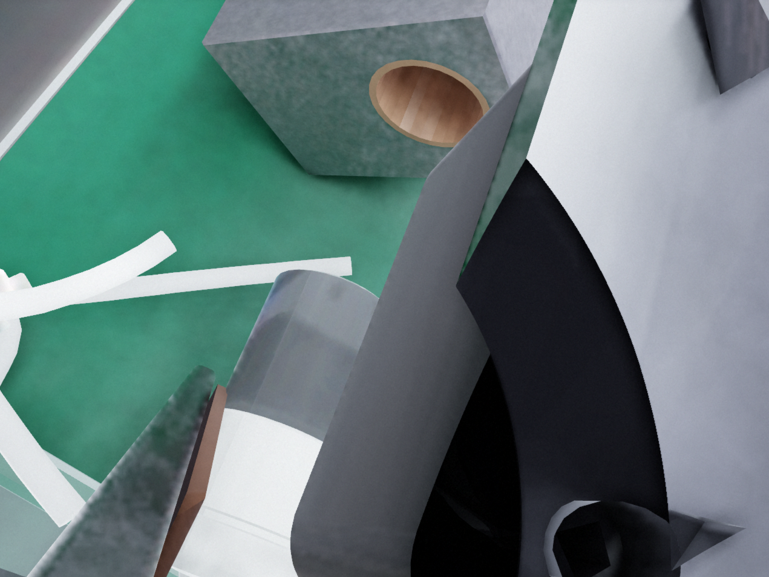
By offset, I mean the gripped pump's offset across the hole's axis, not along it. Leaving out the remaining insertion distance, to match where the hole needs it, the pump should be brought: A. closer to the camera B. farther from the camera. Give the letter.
B

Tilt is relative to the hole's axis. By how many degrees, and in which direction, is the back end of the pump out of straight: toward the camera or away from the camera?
4°, toward the camera
